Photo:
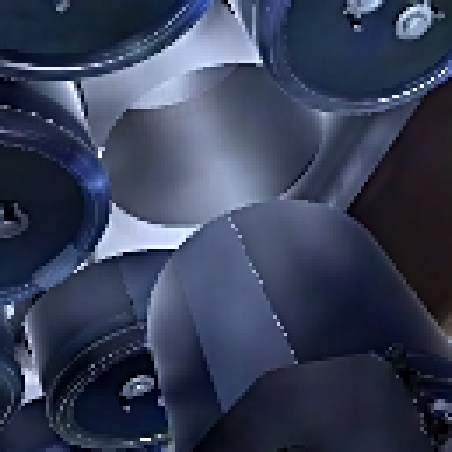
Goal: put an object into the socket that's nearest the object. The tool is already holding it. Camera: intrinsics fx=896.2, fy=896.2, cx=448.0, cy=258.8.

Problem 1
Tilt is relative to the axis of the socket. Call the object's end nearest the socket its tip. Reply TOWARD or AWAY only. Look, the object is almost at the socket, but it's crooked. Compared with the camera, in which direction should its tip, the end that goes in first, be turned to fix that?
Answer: TOWARD
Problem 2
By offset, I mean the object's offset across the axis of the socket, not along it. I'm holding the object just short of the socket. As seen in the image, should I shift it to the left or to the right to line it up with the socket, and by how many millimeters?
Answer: To the right, 2.1 mm
